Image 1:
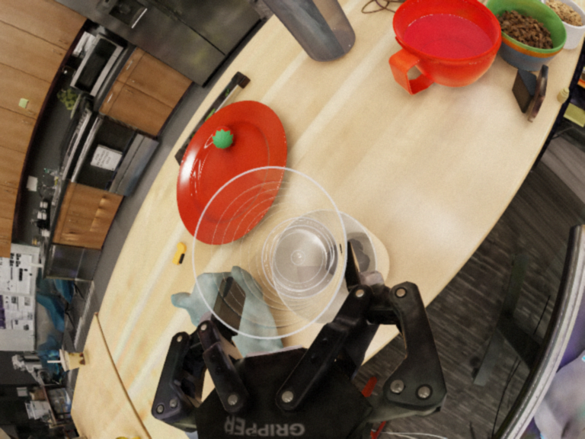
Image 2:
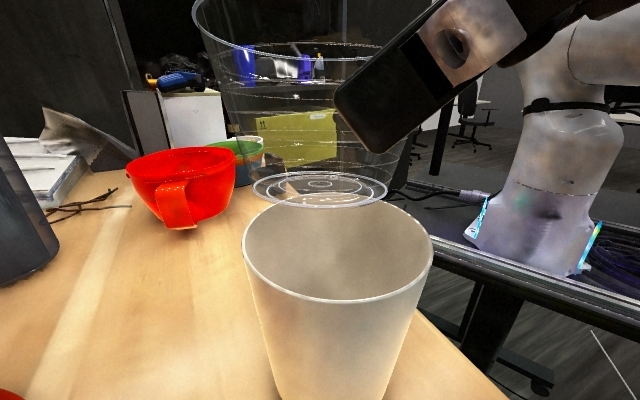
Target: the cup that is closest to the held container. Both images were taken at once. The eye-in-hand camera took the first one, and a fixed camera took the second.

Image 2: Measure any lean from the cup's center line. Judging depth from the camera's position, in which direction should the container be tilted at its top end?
Toward the camera's position
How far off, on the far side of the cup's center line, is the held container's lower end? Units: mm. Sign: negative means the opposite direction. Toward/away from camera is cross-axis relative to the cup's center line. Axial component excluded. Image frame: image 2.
-3.7
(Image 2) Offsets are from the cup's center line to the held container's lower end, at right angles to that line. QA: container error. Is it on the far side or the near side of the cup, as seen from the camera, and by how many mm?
Near side, 3.7 mm
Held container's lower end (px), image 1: x=299, y=258
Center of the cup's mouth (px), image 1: x=319, y=266
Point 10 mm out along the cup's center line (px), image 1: x=314, y=266
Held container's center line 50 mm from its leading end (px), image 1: x=270, y=252
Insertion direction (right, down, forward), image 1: [0.50, 0.15, 0.86]
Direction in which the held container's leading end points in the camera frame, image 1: [0.37, 0.19, 0.91]
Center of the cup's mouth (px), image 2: x=335, y=230
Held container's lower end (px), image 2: x=320, y=191
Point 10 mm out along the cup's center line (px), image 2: x=335, y=214
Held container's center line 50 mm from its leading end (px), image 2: x=322, y=77
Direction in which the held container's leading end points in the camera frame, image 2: [-0.01, 0.95, 0.30]
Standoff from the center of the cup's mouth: 24.8 mm
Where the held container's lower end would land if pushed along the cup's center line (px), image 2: x=320, y=234
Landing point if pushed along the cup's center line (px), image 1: x=313, y=258
